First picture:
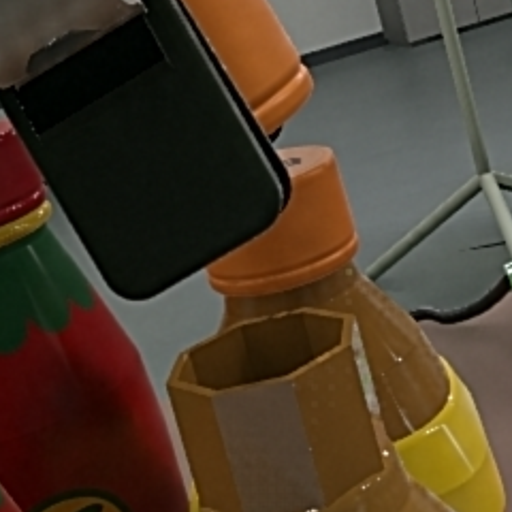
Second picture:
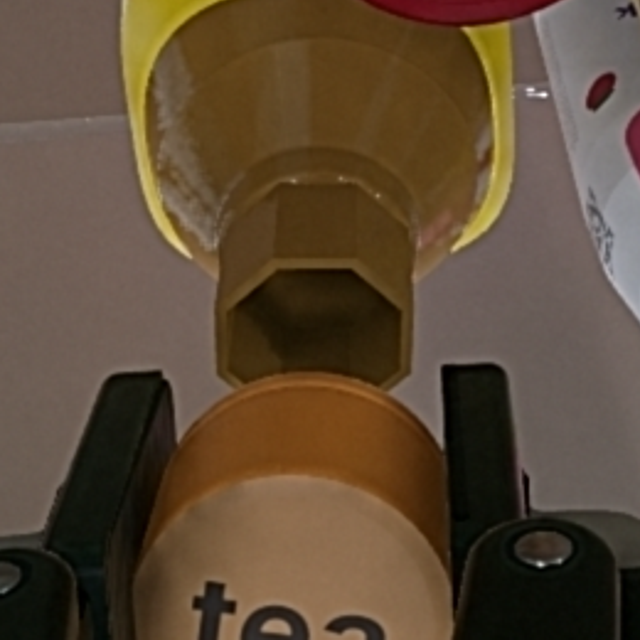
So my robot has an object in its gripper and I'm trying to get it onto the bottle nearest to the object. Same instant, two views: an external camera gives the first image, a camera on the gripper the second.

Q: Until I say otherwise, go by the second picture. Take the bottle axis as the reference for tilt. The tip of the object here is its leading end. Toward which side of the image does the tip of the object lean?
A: Right
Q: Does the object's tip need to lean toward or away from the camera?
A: It needs to lean toward the camera.
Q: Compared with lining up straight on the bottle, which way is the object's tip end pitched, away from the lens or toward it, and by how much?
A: Away from the lens, 14°
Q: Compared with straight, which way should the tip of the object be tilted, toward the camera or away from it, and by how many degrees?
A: Toward the camera, 14°
